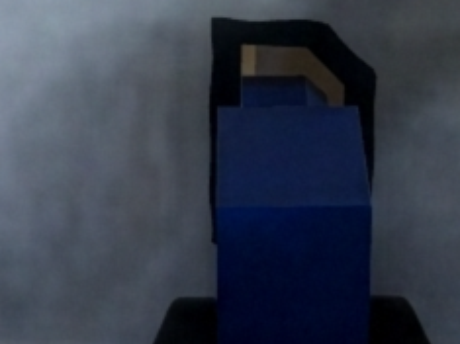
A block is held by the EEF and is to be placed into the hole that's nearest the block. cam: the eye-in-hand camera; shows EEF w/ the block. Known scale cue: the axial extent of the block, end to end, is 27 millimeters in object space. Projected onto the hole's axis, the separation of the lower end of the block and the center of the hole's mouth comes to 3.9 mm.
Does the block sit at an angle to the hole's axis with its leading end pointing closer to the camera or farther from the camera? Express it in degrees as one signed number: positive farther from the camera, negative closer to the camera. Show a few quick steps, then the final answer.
Leading end at [283, 154]
20 mm back along its center line: [289, 274]
If it were straight, that would be at [256, 252]
The difference has a component of 13.3 px farther from the camera
At about 10.9 px/mm, that's 13.3 / 10.9 = 1.2 mm
Its back end leans asin(1.2 / 20) = 3° that way, so its leading end points closer to the camera
Answer: -3
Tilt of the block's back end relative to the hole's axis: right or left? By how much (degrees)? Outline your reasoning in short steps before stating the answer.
Leading end at [283, 154]
20 mm back along its center line: [289, 274]
If it were straight, that would be at [256, 252]
The difference has a component of 37.6 px right
At about 12.13 px/mm, that's 37.6 / 12.13 = 3.1 mm
Its back end leans asin(3.1 / 20) = 9° that way, so its leading end points left
Answer: 9° right
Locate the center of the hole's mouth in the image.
[290, 137]
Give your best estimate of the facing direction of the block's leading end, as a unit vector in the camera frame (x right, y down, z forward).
[-0.01, -0.35, 0.94]
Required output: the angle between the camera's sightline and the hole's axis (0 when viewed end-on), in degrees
24
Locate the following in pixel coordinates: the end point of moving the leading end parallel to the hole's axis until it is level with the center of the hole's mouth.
[288, 138]
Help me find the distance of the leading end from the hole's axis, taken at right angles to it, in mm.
0.3
